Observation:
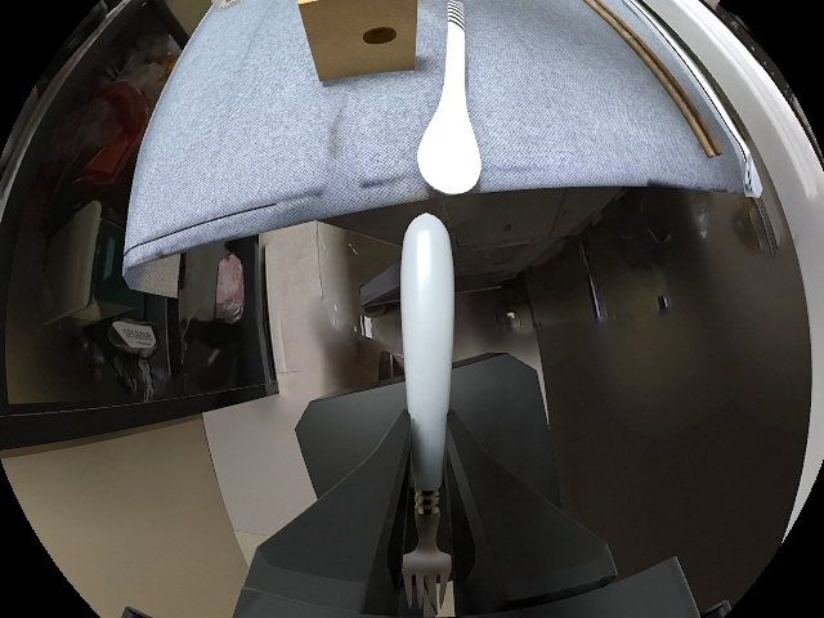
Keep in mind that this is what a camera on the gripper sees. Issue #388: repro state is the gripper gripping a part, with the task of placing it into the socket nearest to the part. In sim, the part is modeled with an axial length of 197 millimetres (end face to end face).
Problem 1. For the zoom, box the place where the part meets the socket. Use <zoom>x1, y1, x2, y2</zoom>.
<zoom>140, 0, 620, 480</zoom>
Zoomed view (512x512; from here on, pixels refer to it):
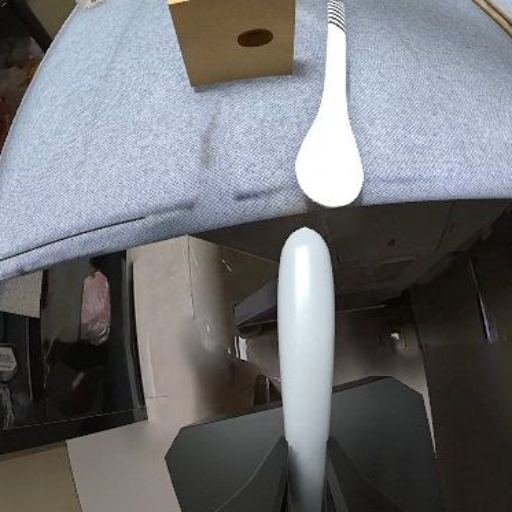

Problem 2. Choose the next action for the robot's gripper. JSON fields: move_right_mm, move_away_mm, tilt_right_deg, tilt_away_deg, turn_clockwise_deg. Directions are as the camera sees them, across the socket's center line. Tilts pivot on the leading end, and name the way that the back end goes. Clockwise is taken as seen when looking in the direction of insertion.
{"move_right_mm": -6.9, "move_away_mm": -6.1, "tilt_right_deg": 7, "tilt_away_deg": -11, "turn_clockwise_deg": 0}

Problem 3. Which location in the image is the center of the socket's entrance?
(255, 38)

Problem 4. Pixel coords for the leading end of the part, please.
(304, 227)

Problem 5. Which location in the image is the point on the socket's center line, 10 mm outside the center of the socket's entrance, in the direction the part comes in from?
(256, 47)

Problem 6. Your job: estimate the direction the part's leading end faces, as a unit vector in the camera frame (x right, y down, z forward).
[-0.01, -1.00, -0.05]

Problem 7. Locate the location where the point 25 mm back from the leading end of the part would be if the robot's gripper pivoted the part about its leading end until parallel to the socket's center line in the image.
(316, 305)

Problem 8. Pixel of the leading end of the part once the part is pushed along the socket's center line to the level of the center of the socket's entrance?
(271, 45)

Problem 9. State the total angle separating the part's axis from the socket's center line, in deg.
13
